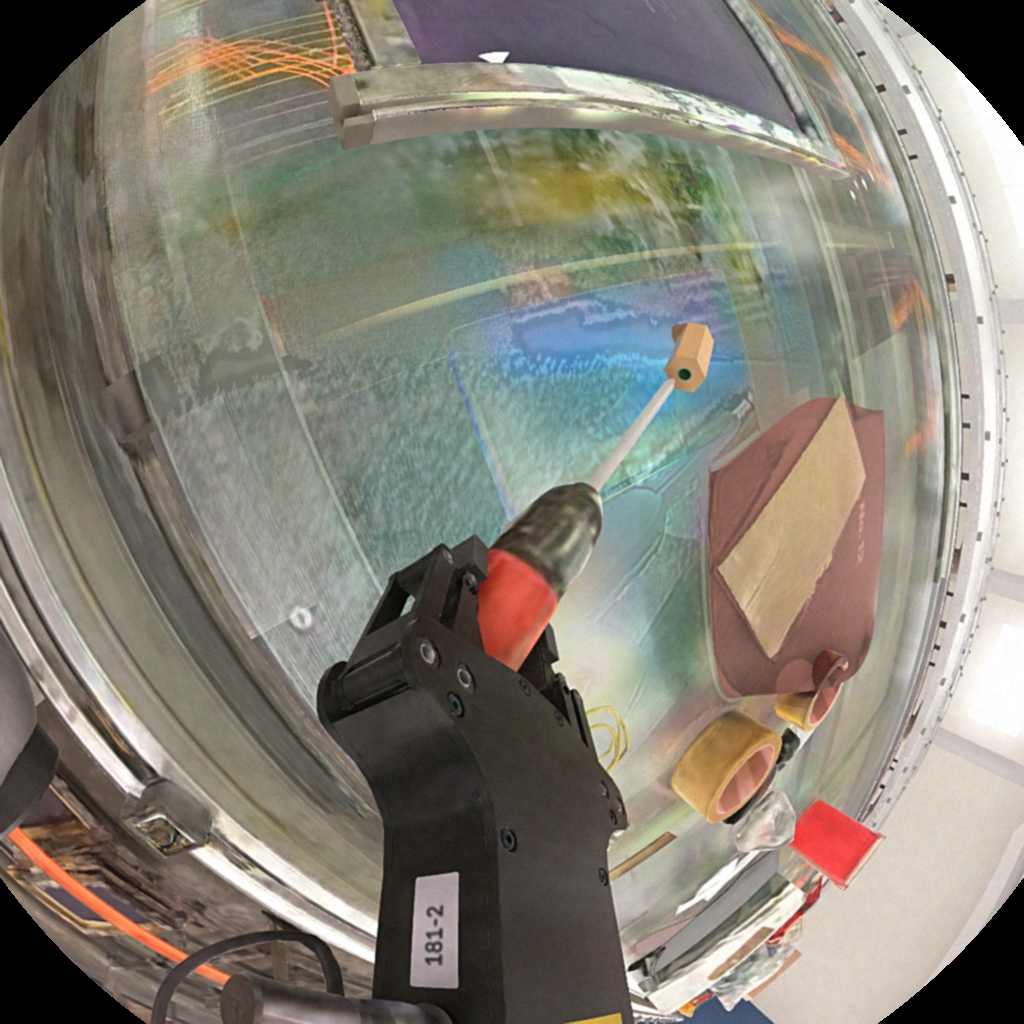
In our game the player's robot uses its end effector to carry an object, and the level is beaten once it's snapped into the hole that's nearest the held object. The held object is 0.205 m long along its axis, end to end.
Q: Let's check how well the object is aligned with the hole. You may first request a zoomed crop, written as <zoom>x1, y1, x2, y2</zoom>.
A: <zoom>610, 320, 710, 420</zoom>
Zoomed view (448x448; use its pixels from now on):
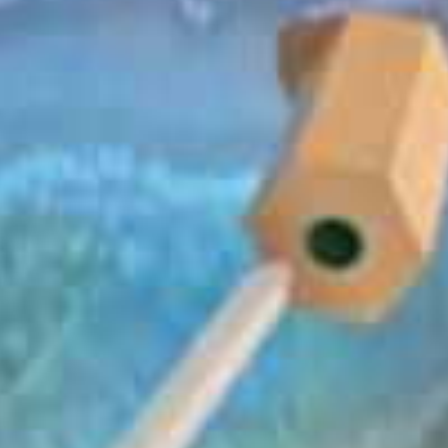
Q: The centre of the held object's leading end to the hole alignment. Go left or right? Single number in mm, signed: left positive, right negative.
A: -4.8
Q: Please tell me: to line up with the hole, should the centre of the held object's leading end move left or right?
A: Right
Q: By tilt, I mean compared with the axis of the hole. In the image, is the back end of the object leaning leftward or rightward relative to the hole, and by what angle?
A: Leftward, 8.6°
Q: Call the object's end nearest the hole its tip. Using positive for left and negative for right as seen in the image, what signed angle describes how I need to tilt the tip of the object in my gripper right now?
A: 8.6°
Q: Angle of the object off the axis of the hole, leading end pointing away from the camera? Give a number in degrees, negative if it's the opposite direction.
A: -7.3
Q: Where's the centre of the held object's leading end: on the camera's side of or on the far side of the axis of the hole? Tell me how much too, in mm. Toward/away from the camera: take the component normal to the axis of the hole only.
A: Far side, 4.4 mm
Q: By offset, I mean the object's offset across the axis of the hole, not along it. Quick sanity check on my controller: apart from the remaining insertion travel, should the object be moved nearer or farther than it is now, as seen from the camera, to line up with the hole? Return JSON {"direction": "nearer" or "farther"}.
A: {"direction": "nearer"}
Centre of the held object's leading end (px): (282,267)
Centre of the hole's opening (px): (334,243)
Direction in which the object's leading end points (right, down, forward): [0.59, -0.68, 0.45]
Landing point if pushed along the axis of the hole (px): (286,259)
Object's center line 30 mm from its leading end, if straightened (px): (235,390)
